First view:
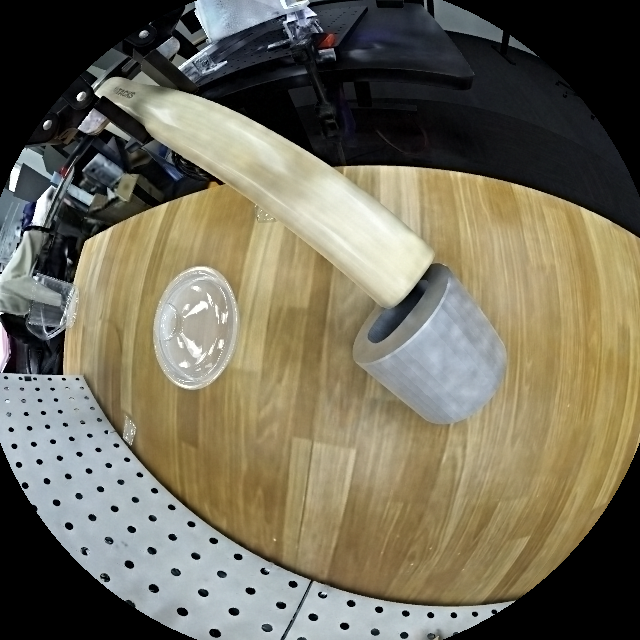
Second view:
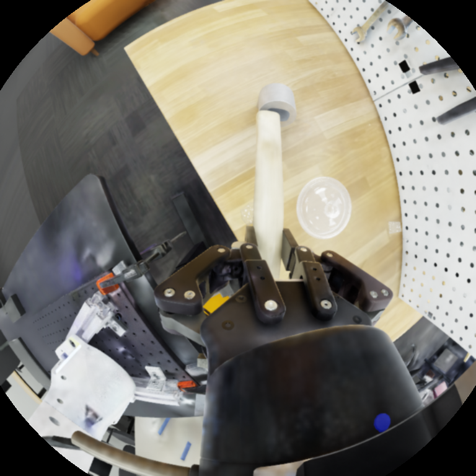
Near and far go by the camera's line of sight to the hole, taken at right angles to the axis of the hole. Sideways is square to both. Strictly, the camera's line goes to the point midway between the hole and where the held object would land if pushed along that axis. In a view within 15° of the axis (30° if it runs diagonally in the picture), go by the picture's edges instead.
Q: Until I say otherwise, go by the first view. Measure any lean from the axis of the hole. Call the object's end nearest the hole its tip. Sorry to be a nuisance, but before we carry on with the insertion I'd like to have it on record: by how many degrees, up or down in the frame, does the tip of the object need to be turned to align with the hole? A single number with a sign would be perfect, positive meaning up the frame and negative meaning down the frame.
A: -2°

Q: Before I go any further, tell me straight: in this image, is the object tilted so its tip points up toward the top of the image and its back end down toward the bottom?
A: Yes

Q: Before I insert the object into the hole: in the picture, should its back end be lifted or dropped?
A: Lifted

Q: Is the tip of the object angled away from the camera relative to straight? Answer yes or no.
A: no

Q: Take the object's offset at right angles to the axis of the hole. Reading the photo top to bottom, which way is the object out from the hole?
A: Toward the top
